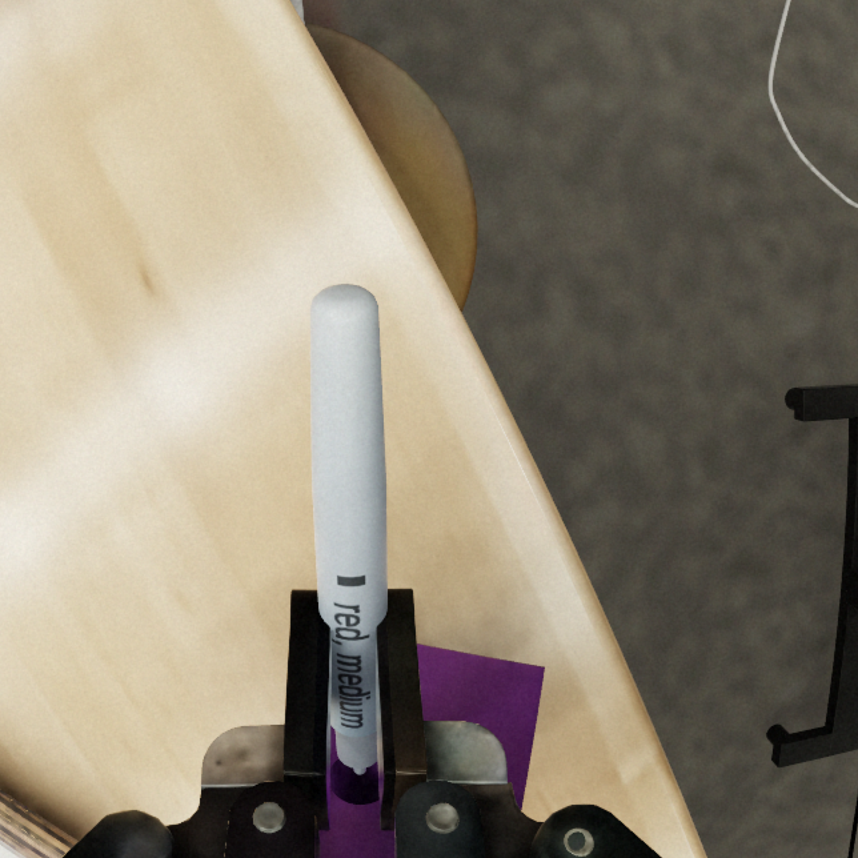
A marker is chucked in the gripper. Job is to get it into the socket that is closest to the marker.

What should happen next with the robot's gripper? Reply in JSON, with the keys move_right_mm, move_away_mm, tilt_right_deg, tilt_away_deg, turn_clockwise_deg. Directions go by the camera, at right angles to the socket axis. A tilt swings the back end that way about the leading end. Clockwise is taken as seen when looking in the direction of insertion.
{"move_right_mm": 0.1, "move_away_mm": -0.1, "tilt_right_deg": 1, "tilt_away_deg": 1, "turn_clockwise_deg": 0}

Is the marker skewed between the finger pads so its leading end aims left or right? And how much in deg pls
right, 1 degree

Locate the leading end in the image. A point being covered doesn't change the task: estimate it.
(360, 771)

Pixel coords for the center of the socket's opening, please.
(360, 777)

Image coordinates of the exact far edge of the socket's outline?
(360, 751)

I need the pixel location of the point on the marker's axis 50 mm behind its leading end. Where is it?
(354, 619)

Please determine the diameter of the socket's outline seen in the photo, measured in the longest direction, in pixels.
64 px

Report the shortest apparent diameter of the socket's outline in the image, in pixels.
53 px

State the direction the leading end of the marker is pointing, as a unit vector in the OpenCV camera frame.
[0.00, 0.77, 0.63]

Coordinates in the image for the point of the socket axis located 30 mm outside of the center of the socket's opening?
(359, 695)

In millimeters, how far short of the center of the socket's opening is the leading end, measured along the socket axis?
2 mm

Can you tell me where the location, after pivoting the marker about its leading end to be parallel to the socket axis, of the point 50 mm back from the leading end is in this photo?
(357, 614)

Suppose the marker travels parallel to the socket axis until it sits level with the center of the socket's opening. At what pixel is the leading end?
(360, 777)
